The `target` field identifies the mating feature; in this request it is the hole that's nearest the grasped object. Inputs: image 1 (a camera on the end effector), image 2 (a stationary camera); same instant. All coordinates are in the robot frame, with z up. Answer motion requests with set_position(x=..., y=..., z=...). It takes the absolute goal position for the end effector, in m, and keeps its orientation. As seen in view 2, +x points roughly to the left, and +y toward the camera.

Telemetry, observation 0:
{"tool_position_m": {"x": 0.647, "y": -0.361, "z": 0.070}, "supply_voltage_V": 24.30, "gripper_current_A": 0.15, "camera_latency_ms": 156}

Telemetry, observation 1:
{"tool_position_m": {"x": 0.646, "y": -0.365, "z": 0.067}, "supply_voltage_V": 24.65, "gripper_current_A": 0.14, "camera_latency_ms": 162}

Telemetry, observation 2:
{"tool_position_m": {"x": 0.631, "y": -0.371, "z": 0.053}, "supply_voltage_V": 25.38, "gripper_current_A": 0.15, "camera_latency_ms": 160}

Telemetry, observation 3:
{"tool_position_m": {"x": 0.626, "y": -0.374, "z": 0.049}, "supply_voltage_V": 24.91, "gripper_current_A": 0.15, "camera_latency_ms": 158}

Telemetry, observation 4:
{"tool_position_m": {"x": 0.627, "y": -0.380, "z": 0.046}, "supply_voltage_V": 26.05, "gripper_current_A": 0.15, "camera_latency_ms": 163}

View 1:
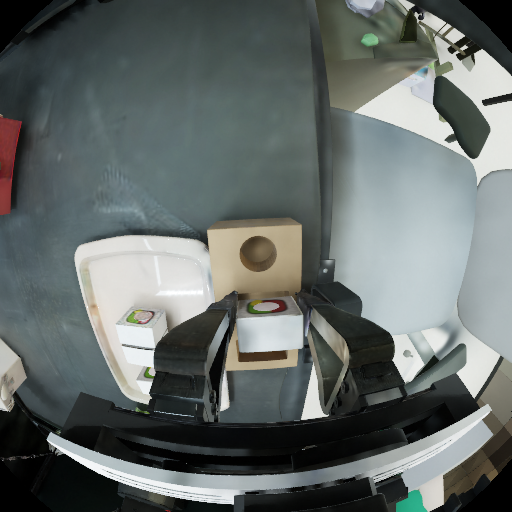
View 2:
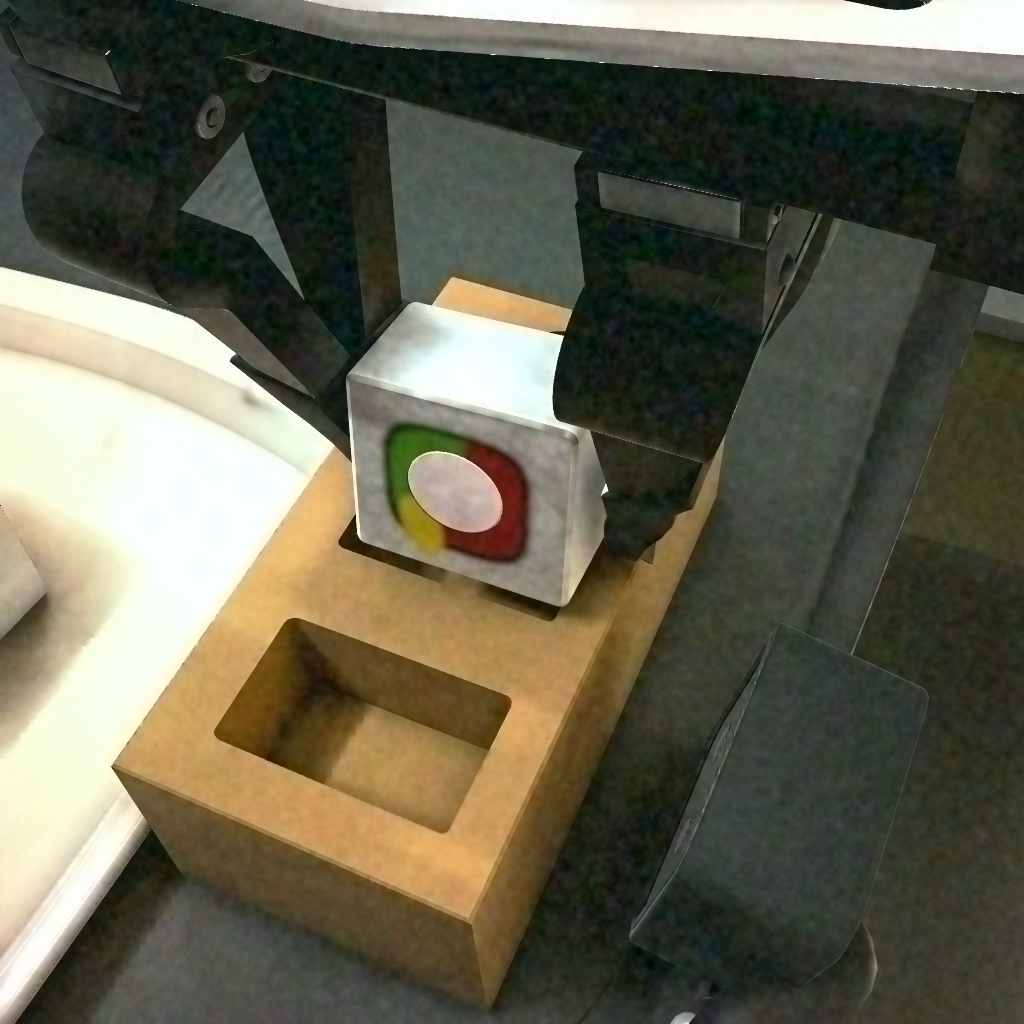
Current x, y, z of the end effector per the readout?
{"x": 0.627, "y": -0.380, "z": 0.046}
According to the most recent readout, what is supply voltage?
26.05 V
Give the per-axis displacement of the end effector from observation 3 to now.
{"x": 0.001, "y": -0.006, "z": -0.003}
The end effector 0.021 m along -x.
set_position(x=0.606, y=-0.380, z=0.046)
